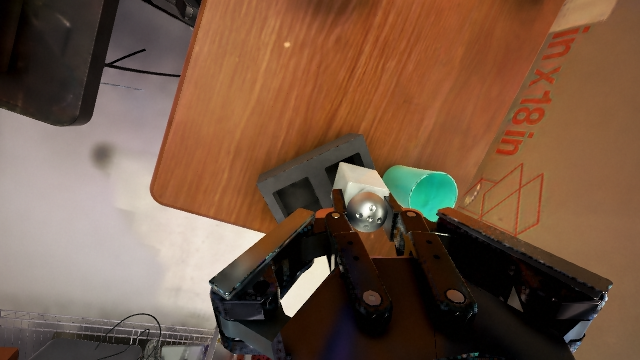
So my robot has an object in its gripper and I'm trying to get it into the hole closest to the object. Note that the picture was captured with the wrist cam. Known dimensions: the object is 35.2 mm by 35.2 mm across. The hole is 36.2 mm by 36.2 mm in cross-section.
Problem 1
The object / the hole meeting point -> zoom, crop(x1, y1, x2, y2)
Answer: crop(280, 120, 450, 290)
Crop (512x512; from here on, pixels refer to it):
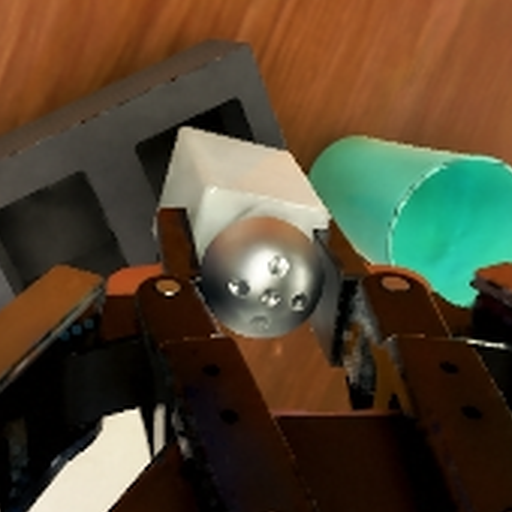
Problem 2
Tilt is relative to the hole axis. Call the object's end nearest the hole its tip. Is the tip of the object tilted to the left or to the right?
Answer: The tip is tilted to the right.
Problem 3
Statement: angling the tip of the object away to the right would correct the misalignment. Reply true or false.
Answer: false
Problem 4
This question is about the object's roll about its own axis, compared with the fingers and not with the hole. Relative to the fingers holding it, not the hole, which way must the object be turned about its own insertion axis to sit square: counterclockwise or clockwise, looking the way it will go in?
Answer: Counterclockwise
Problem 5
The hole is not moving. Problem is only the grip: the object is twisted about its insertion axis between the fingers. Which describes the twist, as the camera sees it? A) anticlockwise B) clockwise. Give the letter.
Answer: B
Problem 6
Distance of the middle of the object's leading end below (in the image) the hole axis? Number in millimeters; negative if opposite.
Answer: 5
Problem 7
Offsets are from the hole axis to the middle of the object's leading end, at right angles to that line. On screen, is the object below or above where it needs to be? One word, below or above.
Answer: below
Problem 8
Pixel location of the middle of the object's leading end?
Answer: (220, 193)
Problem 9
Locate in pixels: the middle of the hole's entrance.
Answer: (206, 172)
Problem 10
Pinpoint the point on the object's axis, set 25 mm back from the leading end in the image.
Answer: (231, 216)
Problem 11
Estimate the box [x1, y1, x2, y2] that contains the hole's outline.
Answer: [132, 95, 276, 245]
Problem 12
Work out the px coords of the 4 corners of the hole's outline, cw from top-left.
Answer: (132, 145), (238, 95), (276, 197), (176, 245)
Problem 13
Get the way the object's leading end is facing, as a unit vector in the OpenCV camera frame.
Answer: [0.02, -0.24, 0.97]
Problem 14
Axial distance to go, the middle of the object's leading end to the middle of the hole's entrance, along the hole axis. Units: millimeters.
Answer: 6 mm
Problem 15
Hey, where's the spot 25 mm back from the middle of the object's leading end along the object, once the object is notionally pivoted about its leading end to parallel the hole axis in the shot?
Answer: (250, 216)
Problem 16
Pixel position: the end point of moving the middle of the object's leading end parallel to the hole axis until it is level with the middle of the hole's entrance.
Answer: (214, 187)
